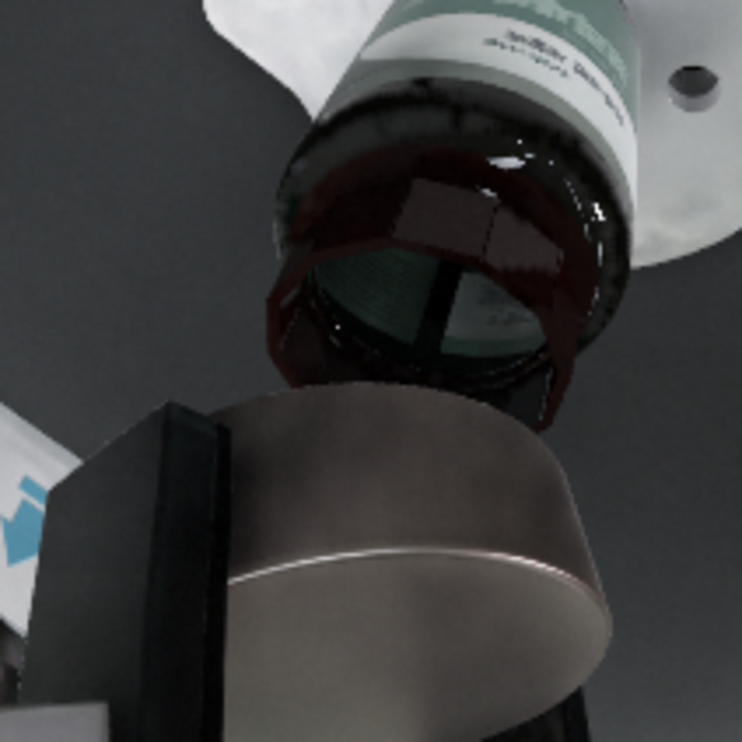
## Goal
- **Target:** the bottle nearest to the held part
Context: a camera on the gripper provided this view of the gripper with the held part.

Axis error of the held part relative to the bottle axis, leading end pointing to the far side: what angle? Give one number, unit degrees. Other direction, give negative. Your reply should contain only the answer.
6
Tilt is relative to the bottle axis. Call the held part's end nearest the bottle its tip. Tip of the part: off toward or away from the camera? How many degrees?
Away, 6°
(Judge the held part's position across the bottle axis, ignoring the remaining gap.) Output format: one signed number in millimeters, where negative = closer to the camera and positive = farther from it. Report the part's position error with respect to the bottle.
-11.7
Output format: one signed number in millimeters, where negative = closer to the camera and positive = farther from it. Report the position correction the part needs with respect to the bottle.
11.7
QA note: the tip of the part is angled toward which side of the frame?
Left
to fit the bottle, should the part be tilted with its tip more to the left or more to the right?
right
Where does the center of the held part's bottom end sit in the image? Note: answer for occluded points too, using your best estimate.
[334, 549]
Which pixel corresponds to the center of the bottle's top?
[413, 363]
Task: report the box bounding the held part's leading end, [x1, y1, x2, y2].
[93, 381, 568, 655]
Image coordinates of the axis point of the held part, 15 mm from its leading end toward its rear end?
[350, 669]
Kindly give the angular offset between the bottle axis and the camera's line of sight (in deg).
48 degrees
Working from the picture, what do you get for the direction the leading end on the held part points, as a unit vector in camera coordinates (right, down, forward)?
[-0.18, -0.81, 0.56]
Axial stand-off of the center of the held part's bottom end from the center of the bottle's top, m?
0.0411 m
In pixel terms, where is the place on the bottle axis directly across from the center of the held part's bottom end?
[342, 598]
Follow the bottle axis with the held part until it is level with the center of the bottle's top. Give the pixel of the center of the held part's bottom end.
[412, 305]
